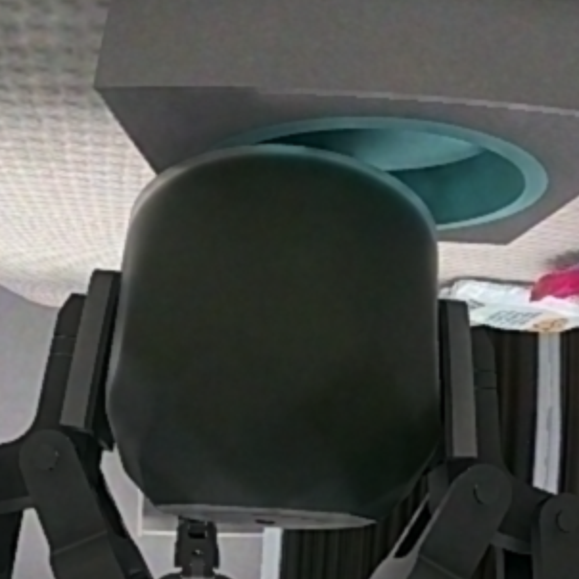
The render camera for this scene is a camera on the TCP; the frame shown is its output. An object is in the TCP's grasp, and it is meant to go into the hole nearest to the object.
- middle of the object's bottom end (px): x=281, y=246
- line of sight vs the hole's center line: 72.4°
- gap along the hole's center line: 14.7 mm
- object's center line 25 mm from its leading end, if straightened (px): x=276, y=347
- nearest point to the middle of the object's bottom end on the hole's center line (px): x=367, y=248
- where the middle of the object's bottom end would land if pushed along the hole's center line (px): x=284, y=189
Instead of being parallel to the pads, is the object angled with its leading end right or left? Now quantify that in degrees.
1.1° left
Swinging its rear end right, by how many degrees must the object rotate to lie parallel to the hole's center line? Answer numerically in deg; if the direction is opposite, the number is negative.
-1.3
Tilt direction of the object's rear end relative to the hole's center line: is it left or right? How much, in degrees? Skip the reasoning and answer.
1.3° right
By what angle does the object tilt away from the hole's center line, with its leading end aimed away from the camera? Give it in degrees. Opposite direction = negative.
19.3
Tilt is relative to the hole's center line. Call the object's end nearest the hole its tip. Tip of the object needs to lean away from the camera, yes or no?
No
